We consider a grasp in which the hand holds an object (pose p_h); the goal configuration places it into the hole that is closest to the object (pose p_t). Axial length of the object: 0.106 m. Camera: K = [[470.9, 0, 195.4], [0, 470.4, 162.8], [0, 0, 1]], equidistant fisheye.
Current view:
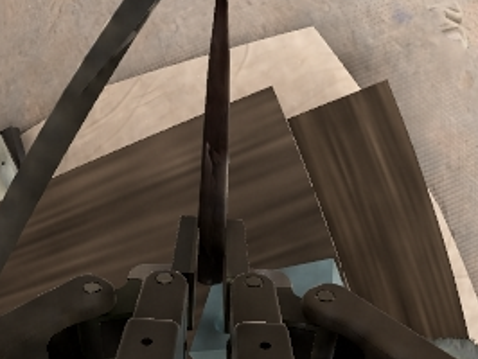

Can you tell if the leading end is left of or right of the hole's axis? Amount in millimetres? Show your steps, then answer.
Leading end at (209, 277), hole at (232, 317)
Gap along the axis ≈ 22.1 mm
Pushed straight in, it lands at (232, 317)
Its miss has a component of 0.2 px left
Scale that way ≈ 2.59 px/mm
Offset = 0.2 / 2.59 = 0.1 mm
So: left, 0.1 mm
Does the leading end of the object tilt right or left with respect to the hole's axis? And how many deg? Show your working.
Leading end at (209, 277)
50 mm back along its center line: (215, 148)
If it were straight, that would be at (145, 161)
The difference has a component of 67.6 px right
At about 3.2 px/mm, that's 67.6 / 3.2 = 21.1 mm
Its back end leans asin(21.1 / 50) = 25° that way, so its leading end points left
So: left, 25 degrees
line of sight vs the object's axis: 52 degrees
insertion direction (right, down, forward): [0.41, 0.83, 0.37]
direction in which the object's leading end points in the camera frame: [-0.03, 0.91, 0.41]
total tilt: 26 degrees
